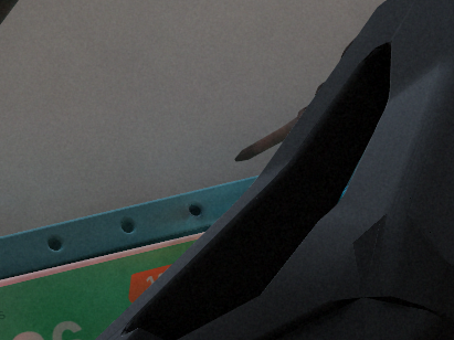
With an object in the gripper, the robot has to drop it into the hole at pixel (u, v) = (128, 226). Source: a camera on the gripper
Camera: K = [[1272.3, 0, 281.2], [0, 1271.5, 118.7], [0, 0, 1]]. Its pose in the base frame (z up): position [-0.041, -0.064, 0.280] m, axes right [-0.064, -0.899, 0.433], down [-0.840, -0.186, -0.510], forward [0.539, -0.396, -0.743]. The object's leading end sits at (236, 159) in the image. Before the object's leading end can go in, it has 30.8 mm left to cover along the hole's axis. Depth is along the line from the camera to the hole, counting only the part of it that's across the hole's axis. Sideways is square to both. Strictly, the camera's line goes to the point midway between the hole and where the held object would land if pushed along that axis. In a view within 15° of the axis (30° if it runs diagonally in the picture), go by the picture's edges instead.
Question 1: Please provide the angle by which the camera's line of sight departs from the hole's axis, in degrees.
34
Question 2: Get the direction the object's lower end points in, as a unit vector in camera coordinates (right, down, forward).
[-0.56, 0.32, 0.76]
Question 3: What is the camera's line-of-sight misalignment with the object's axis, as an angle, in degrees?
38
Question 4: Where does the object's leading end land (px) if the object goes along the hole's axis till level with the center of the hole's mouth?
(169, 239)
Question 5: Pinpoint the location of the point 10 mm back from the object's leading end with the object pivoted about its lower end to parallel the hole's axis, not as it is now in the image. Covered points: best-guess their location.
(260, 130)
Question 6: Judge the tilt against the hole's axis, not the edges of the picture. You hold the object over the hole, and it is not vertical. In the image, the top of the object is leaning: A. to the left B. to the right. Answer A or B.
B
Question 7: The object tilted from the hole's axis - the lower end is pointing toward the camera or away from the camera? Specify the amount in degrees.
4° away
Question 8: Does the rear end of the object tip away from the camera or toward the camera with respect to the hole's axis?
toward
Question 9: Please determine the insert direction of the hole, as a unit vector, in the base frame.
[0.00, 0.00, -1.00]
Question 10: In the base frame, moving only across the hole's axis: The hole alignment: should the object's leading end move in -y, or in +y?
+y
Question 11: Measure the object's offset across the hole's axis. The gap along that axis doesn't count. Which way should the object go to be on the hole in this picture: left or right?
left
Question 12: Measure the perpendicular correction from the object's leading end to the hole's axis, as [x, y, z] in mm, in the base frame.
[1.4, 8.3, 0.0]
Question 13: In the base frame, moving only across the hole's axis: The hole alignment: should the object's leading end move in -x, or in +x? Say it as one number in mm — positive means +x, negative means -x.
1
